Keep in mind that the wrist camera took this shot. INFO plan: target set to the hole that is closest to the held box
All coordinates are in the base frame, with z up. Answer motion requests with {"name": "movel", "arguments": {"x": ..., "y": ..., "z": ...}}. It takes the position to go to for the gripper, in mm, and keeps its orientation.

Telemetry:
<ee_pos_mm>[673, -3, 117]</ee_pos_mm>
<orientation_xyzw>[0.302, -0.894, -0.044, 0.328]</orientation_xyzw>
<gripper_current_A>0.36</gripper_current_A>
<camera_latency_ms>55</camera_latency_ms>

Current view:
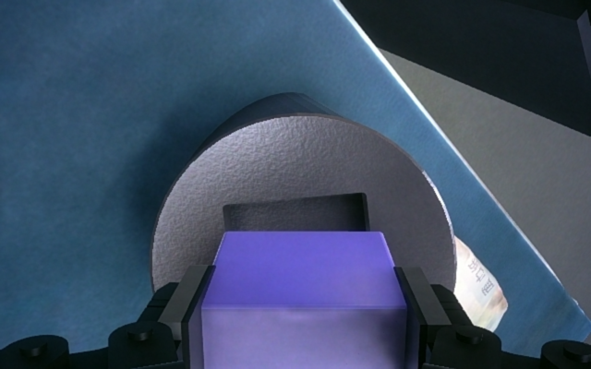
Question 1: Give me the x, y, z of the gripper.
[673, -3, 117]
